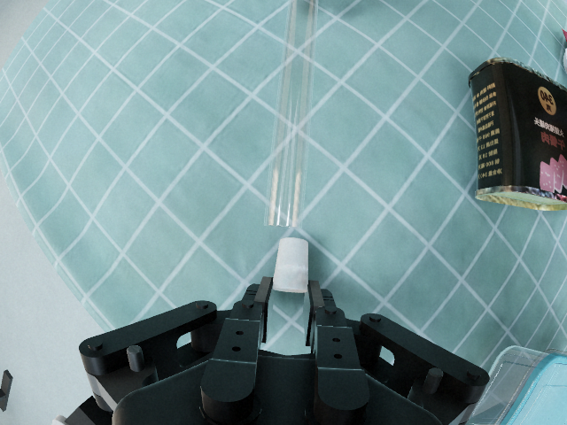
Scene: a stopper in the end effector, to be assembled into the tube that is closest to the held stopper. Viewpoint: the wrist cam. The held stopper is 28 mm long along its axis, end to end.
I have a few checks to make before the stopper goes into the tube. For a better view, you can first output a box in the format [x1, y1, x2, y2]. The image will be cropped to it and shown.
[230, 200, 340, 310]
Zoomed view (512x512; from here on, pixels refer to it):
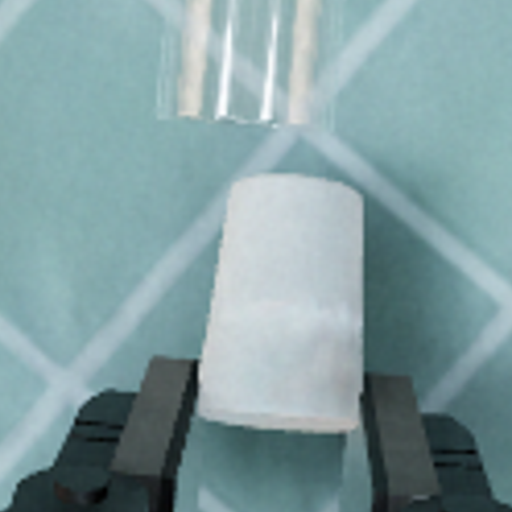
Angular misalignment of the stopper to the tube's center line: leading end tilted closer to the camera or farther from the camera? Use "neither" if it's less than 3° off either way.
Farther
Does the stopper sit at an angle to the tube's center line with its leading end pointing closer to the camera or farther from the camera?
Farther
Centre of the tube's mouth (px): (243, 124)
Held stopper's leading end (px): (296, 191)
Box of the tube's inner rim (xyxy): [163, 117, 325, 132]
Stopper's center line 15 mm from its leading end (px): (286, 313)
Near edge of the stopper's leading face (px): (299, 173)
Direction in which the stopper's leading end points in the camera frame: [0.09, -0.93, 0.36]
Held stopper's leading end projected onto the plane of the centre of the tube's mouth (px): (302, 128)
